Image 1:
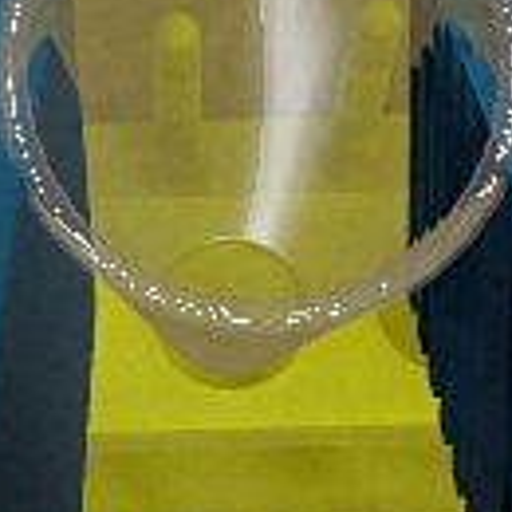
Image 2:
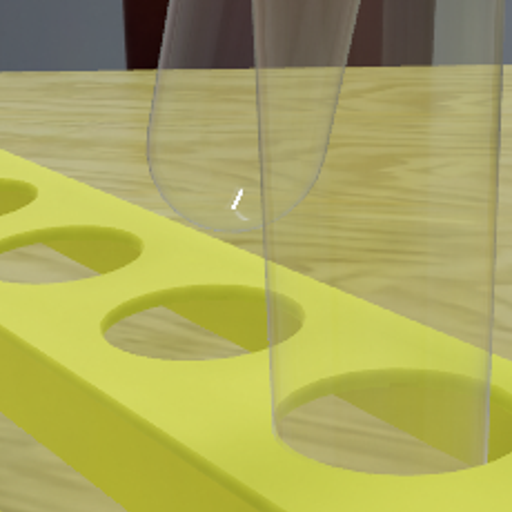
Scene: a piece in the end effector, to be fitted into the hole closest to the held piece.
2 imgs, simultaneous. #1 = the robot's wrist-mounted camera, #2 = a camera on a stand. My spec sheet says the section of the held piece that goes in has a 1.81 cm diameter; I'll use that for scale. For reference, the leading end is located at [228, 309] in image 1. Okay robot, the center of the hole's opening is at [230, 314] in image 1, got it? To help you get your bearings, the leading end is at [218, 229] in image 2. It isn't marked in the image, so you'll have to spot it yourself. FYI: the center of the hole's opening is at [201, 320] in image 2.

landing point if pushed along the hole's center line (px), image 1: [227, 329]
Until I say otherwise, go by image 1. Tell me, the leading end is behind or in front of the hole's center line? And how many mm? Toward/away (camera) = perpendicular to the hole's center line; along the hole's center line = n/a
in front, 2 mm
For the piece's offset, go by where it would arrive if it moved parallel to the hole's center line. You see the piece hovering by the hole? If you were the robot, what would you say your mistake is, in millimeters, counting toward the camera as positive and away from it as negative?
+2 mm
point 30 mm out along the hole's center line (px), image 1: [236, 247]
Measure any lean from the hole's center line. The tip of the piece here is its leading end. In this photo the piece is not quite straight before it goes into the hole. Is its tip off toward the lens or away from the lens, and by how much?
Away from the lens, 14°
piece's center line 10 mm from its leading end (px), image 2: [236, 135]
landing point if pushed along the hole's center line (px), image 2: [220, 316]
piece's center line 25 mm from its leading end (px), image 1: [230, 299]
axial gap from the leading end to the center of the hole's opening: 10 mm
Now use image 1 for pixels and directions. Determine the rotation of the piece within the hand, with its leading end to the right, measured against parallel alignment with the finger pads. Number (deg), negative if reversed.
0
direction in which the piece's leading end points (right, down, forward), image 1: [0.01, 0.12, 0.99]
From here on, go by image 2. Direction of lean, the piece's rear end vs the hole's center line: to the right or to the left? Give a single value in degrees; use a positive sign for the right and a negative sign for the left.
12
